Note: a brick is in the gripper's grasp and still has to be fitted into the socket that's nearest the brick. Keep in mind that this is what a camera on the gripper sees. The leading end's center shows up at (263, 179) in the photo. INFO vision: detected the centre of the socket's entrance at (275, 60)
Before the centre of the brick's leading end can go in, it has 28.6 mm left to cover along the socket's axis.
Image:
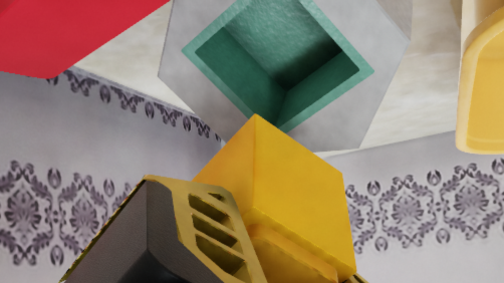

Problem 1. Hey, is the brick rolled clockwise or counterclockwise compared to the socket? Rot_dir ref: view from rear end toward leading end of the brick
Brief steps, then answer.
Across its leading end, its midline runs from (219, 150) to (305, 206)
Matched to the socket, that would run from (223, 146) to (301, 210)
So it's rolled about 7° counterclockwise
Answer: counterclockwise
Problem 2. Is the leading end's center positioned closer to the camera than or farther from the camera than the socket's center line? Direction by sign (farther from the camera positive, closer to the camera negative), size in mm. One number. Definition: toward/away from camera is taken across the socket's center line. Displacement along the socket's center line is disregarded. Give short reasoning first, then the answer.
Leading end at (263, 179), socket at (275, 60)
Gap along the axis ≈ 28.6 mm
Pushed straight in, it lands at (281, 126)
Its miss has a component of 59.3 px farther from the camera
Scale that way ≈ 2.8 px/mm
Offset = 59.3 / 2.8 = 21.2 mm
Answer: +21.2
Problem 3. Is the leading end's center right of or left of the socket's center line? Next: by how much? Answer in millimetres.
right, 8.6 mm
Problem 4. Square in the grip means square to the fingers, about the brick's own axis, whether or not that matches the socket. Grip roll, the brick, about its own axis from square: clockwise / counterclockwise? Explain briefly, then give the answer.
Across its leading end, its midline runs from (219, 150) to (305, 206)
Square in the fingers, that would run from (218, 151) to (306, 205)
So it's rolled about 2° clockwise
Answer: clockwise
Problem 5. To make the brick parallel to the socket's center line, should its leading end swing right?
yes
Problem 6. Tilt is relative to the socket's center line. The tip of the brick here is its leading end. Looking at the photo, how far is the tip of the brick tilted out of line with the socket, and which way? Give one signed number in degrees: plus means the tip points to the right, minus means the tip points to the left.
-11°
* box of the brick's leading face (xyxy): [186, 112, 343, 237]
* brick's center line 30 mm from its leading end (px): (263, 253)
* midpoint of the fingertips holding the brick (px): (265, 235)
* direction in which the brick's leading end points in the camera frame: [0.02, -0.61, 0.79]
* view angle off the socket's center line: 29°
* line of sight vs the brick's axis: 38°
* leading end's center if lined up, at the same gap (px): (255, 110)
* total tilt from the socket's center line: 11°
